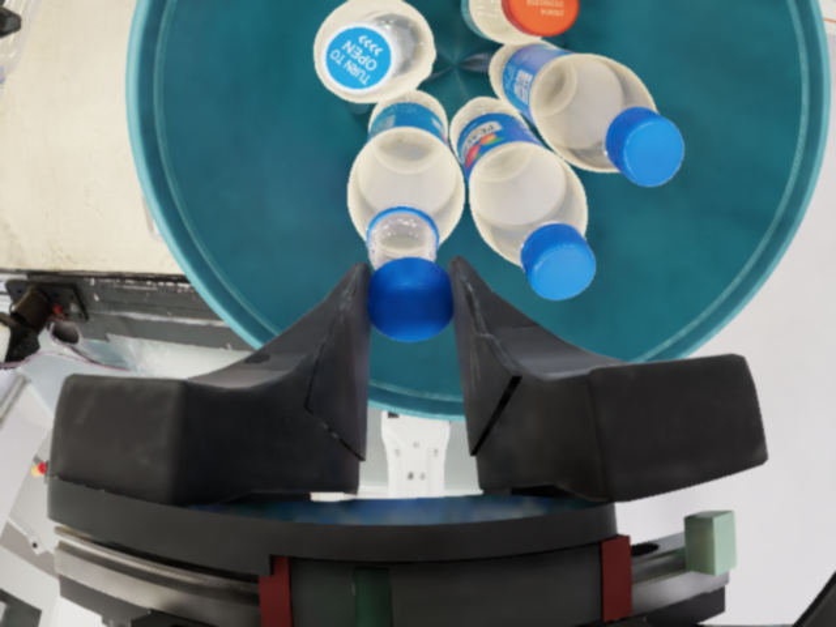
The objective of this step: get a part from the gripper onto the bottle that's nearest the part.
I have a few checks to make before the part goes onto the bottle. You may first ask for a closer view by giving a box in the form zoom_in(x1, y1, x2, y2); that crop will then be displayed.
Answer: zoom_in(360, 180, 530, 350)
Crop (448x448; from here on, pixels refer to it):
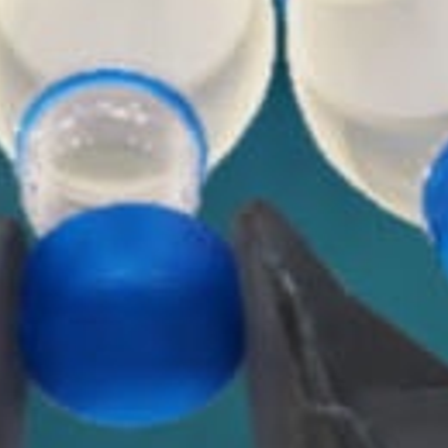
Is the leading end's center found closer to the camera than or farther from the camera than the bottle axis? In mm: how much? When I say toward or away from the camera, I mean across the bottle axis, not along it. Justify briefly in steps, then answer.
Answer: Leading end at (131, 290), bottle at (108, 204)
Gap along the axis ≈ 18.0 mm
Pushed straight on, it lands at (132, 217)
Its miss has a component of 13.2 px farther from the camera
Scale that way ≈ 5.56 px/mm
Offset = 13.2 / 5.56 = 2.4 mm
Answer: Farther, 2.4 mm
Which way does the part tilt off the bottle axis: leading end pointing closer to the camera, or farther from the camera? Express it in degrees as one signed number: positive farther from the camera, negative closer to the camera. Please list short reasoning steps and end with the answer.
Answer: If it were straight, the part would be seen about 38° from end-on
It's seen about 41° from end-on
Its tail end leans 41 - 38 = 3° farther from the camera, so its leading end points closer to the camera
Answer: -3
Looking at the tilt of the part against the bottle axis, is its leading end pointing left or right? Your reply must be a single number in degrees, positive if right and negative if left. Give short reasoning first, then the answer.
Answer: Leading end at (131, 290)
10 mm back along its center line: (132, 341)
If it were straight, that would be at (130, 337)
The difference has a component of 2.6 px right
At about 7.67 px/mm, that's 2.6 / 7.67 = 0.3 mm
Its tail end leans asin(0.3 / 10) = 2° that way, so its leading end points left
Answer: -2
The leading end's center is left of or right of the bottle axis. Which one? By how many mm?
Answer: Right, 3.5 mm
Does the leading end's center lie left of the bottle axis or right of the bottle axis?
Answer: Right
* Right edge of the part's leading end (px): (241, 291)
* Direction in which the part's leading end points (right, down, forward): [-0.04, -0.70, 0.71]
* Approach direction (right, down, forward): [-0.01, -0.65, 0.76]
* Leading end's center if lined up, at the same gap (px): (105, 276)
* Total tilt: 4°
